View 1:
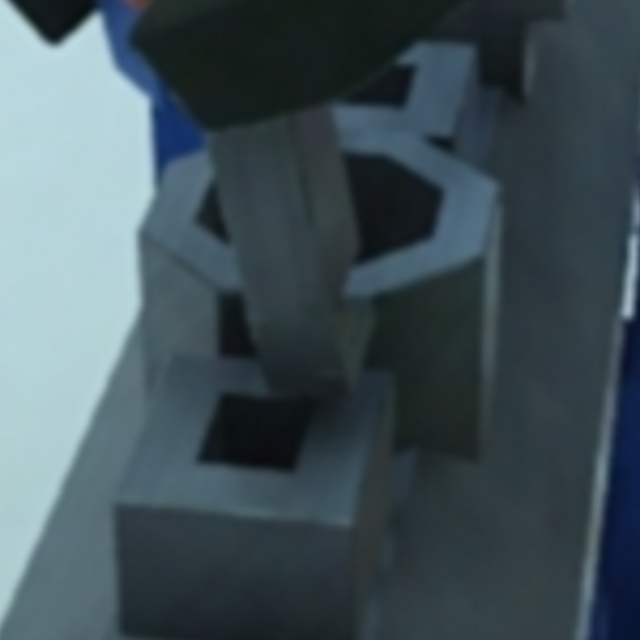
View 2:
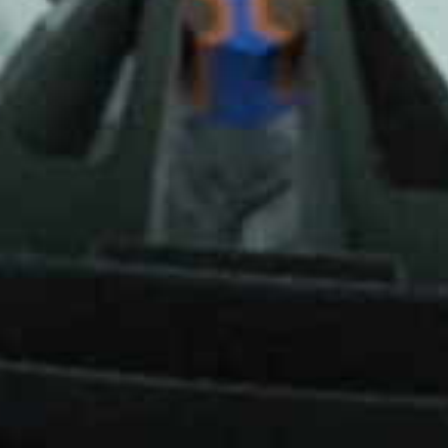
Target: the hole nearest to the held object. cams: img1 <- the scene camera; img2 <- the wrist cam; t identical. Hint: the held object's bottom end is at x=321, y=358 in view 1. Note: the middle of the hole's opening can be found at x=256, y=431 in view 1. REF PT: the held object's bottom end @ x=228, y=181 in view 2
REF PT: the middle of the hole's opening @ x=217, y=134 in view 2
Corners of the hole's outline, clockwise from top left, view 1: x=219, y=391, x=317, y=400, x=295, y=474, x=193, y=464
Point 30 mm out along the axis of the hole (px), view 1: x=246, y=20
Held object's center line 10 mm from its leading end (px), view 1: x=296, y=245
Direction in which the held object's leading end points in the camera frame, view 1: [0.22, 0.75, 0.62]
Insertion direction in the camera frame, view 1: [0.05, 0.85, 0.53]
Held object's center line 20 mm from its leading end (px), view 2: x=235, y=102
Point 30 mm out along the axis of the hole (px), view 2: x=222, y=49
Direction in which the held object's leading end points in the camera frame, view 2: [-0.05, 0.57, 0.82]
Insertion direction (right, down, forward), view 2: [-0.04, 0.38, 0.92]
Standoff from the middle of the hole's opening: 2 mm
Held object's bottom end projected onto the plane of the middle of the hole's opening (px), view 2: x=228, y=184
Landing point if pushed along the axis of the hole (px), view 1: x=322, y=379
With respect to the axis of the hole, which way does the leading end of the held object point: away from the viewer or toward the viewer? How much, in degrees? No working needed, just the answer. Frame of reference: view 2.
12° toward
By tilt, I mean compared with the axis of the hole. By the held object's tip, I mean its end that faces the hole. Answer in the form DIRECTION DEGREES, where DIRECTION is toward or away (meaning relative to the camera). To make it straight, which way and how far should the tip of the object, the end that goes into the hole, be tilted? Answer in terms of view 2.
away 12
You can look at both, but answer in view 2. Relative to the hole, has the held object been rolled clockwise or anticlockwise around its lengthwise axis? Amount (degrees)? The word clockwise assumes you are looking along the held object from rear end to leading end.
5° clockwise
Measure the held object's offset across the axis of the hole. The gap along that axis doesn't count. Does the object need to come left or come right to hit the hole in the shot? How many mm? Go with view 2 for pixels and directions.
Left, 2 mm
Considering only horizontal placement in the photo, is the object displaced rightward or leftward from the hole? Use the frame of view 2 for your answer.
It's displaced rightward.
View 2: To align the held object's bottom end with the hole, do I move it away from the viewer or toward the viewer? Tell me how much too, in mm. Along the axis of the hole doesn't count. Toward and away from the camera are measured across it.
7 mm away
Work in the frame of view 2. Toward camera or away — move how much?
7 mm away from the camera.
